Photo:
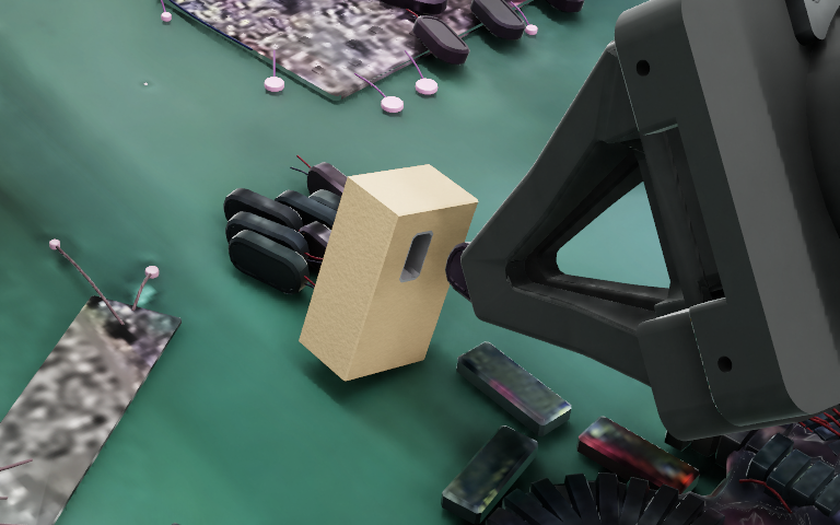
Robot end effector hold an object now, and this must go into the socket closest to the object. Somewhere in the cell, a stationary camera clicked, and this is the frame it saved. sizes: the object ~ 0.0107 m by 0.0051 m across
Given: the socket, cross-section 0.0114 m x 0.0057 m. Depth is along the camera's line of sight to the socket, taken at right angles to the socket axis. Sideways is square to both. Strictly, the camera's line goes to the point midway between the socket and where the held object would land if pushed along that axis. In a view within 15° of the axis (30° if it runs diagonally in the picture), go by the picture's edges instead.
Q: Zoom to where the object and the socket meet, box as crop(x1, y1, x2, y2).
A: crop(370, 160, 530, 320)
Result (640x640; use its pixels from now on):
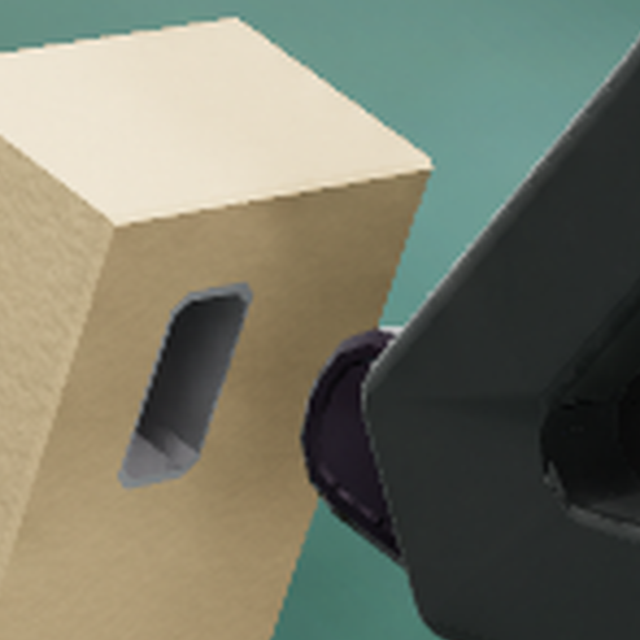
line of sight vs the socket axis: 56 degrees
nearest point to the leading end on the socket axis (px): (290, 468)
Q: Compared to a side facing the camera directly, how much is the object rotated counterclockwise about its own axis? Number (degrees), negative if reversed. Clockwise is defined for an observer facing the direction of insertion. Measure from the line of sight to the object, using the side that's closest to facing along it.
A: +24
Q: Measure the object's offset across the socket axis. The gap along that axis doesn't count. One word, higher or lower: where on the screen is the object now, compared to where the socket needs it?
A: higher
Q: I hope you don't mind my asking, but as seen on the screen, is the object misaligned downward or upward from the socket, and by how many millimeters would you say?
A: Upward, 5 mm
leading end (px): (334, 382)
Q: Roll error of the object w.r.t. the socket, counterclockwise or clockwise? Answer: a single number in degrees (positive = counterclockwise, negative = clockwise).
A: -8
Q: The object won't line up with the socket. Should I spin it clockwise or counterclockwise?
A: Spin it 8° counterclockwise.
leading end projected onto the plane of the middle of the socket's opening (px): (228, 301)
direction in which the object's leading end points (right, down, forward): [-0.66, -0.51, 0.55]
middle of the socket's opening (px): (185, 386)
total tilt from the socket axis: 0 degrees
